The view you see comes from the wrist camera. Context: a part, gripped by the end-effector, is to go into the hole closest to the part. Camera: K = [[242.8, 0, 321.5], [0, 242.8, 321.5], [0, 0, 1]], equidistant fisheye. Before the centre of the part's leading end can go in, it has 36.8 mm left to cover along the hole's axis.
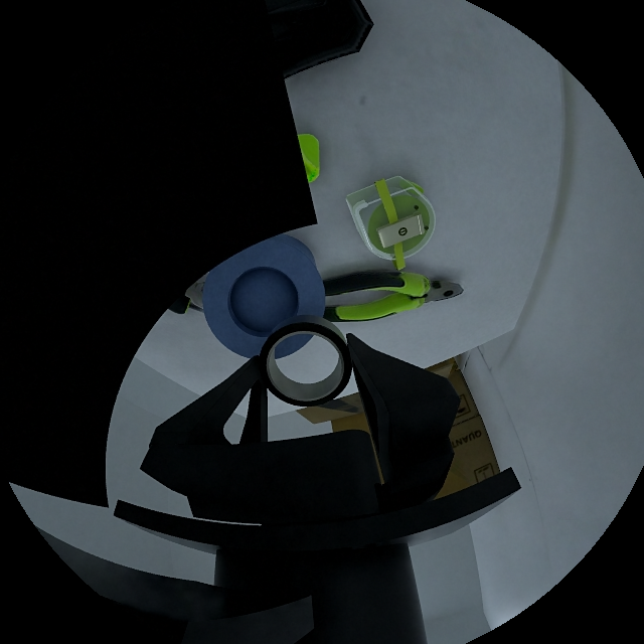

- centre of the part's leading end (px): [306, 355]
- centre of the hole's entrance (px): [263, 303]
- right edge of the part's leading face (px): [348, 354]
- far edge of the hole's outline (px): [265, 337]
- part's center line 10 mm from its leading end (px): [305, 362]
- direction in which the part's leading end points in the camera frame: [-0.02, -0.26, 0.97]
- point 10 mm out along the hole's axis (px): [262, 306]
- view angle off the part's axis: 23°
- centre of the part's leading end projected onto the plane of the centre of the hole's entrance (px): [300, 334]
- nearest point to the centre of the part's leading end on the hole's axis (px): [258, 317]
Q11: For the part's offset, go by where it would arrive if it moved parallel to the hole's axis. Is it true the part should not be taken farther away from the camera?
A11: Yes
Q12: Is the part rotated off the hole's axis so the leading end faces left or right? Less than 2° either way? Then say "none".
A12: right
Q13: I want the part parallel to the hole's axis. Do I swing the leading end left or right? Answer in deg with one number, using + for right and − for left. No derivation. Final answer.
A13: -9
